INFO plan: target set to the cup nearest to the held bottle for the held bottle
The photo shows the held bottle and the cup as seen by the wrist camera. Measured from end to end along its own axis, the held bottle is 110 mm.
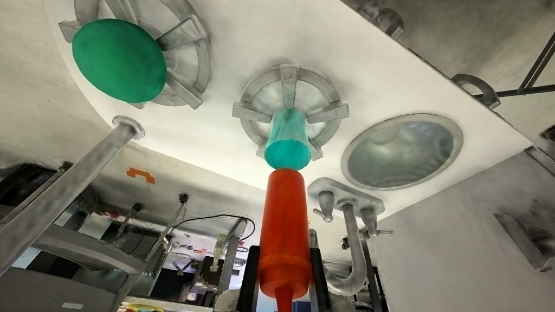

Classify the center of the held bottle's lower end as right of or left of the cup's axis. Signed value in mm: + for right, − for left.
0.0
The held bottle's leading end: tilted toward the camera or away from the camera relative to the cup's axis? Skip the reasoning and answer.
Away
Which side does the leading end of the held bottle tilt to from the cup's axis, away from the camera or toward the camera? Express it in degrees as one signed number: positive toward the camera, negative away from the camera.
-7
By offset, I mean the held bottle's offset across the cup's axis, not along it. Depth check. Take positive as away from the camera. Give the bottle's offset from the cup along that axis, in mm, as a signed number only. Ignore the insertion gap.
+6.0
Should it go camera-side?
Yes.
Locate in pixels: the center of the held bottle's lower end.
(286, 180)
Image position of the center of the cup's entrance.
(287, 156)
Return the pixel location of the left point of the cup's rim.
(265, 155)
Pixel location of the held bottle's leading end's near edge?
(286, 167)
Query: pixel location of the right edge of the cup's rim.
(309, 158)
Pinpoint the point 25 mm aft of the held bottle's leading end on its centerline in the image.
(284, 201)
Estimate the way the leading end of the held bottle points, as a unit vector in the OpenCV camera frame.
[0.08, -0.61, 0.79]
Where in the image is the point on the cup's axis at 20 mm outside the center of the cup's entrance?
(286, 171)
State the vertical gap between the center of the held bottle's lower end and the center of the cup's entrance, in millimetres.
26.2
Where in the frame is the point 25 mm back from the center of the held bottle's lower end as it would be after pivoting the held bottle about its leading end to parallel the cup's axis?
(284, 203)
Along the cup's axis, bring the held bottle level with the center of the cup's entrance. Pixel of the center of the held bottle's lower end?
(287, 161)
